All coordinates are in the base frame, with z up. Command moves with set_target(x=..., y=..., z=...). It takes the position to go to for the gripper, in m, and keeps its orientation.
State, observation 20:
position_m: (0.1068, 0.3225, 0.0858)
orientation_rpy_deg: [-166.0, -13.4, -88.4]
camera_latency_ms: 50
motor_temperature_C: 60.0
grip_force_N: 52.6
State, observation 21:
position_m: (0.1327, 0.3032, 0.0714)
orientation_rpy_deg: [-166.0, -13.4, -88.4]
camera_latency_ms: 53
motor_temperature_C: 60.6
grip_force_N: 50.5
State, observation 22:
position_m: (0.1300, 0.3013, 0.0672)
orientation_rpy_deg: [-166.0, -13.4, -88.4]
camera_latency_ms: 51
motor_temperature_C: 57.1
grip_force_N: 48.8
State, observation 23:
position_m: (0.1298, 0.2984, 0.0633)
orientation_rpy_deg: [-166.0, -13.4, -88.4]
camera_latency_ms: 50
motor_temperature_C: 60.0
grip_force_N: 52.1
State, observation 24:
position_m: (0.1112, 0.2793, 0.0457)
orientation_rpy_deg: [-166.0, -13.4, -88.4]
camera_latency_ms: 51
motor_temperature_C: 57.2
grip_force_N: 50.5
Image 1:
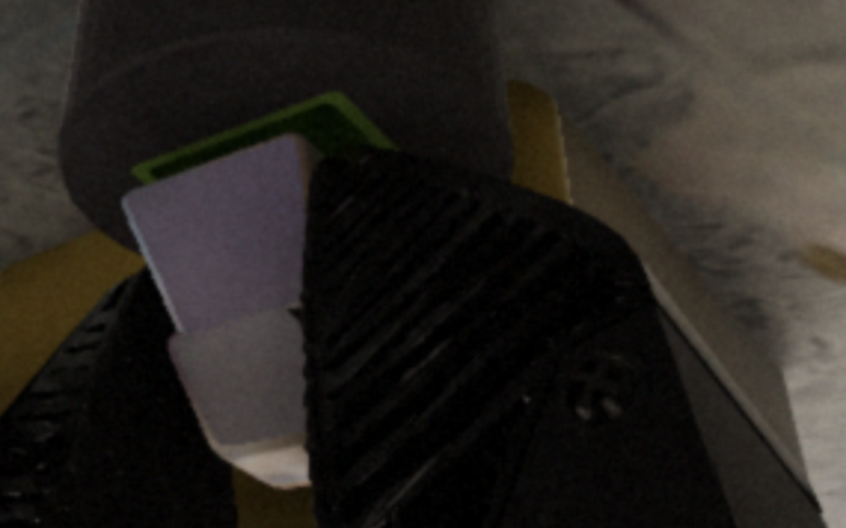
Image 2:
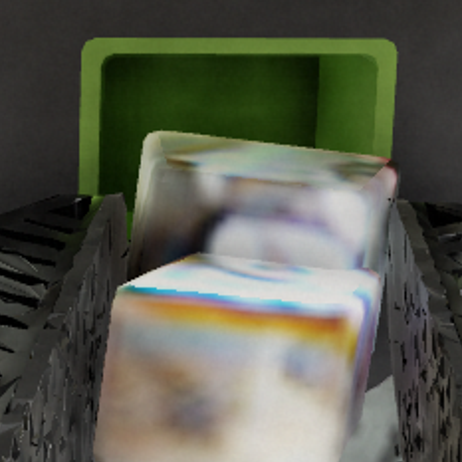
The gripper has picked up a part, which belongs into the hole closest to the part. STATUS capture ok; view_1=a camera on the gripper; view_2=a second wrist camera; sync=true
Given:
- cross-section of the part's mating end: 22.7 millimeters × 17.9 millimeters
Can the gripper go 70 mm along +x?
set_target(x=0.1812, y=0.2793, z=0.0457)
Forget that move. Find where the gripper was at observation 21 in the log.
(0.1327, 0.3032, 0.0714)
